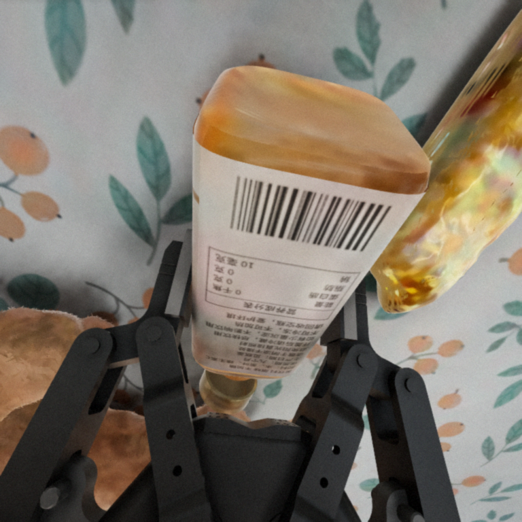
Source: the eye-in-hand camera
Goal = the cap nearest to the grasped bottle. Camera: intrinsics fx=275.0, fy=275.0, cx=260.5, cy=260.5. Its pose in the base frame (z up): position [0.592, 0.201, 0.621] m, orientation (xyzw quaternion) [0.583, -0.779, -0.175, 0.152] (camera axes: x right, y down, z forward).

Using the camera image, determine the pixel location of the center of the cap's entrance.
(232, 374)
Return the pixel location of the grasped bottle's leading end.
(239, 354)
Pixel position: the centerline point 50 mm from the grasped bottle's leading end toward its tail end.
(250, 317)
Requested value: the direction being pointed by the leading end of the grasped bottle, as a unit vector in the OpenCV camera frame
[-0.18, 0.67, 0.72]
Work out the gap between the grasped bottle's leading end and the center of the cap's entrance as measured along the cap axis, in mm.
22 mm
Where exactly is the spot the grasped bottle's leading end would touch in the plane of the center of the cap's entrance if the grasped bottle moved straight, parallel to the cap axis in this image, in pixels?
(229, 375)
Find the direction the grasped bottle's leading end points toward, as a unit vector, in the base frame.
[-0.84, 0.42, -0.35]
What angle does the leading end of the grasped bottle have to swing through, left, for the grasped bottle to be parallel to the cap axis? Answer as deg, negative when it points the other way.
+4
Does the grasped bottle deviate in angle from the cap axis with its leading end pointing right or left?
right
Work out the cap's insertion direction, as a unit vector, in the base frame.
[-0.79, 0.62, 0.00]
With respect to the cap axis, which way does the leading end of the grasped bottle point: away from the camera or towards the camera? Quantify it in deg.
away, 23°
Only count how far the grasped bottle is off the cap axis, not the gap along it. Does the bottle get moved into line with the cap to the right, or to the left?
right
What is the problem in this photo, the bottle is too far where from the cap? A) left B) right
A
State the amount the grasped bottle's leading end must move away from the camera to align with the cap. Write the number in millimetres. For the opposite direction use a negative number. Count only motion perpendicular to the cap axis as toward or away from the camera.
+2
